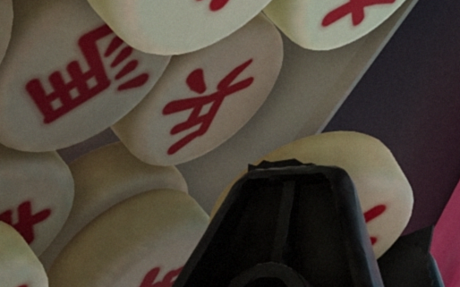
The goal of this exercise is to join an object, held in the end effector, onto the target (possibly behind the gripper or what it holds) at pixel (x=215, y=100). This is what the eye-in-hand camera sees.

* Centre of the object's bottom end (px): (297,191)
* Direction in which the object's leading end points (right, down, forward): [-0.39, -0.70, 0.60]
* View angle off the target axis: 61°
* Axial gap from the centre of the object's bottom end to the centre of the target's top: 17.2 mm
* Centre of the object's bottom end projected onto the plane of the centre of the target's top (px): (220,108)

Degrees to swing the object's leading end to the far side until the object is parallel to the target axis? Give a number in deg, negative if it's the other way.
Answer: -9

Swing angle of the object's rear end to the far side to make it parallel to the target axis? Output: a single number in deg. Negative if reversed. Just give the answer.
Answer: 9

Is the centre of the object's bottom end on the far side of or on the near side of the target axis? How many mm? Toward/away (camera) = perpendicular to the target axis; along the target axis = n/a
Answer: Far side, 2.6 mm

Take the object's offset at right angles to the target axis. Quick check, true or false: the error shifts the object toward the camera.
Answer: False

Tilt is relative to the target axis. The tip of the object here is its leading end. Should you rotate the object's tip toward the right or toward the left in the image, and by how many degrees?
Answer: Toward the left, 14°

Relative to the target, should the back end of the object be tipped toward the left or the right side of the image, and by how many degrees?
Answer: Toward the right side, 14 degrees
